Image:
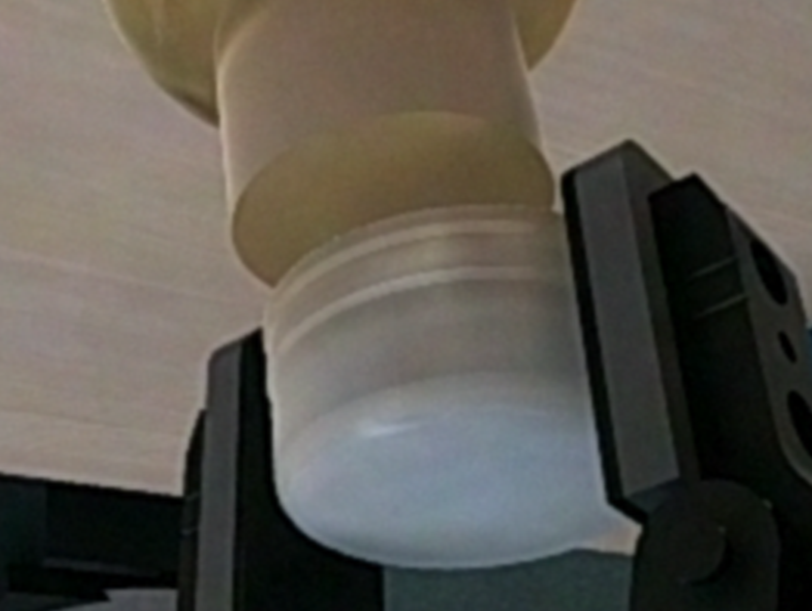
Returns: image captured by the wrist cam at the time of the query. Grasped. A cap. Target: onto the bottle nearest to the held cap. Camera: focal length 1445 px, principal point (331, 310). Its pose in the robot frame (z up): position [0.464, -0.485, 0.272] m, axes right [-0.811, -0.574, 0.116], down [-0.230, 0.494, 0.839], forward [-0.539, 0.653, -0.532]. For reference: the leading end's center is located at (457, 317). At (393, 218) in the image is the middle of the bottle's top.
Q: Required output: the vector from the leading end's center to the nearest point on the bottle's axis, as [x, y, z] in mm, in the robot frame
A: [5.9, 0.8, 0.0]

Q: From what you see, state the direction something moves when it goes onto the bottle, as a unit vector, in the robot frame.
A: [0.00, 0.00, -1.00]

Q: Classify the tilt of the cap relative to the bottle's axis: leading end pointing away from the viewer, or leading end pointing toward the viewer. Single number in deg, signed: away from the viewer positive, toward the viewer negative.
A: 0

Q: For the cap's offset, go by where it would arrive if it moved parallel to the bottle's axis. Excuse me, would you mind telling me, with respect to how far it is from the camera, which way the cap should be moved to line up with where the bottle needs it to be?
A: Nearer the camera

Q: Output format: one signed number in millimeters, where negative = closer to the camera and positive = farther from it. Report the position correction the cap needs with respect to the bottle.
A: -3.6

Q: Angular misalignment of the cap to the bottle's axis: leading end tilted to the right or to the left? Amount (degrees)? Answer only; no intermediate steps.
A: 4° right

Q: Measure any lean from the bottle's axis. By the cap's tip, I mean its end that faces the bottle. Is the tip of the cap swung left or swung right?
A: It's swung right.

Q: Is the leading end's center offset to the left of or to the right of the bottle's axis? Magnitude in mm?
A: 4.8 mm right

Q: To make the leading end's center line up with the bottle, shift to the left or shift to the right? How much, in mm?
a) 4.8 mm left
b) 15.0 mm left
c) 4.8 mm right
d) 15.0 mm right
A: a

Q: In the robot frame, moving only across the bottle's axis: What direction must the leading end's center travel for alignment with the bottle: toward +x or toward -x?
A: +x
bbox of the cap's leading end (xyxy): [262, 202, 654, 409]
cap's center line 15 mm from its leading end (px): (471, 445)
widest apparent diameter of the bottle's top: 328 px
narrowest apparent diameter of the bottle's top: 190 px
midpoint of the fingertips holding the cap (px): (459, 330)
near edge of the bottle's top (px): (372, 115)
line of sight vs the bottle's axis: 55°
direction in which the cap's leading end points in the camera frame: [-0.05, -0.85, 0.53]
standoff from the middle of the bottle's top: 11.5 mm
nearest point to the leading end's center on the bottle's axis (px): (409, 308)
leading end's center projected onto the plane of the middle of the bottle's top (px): (440, 229)
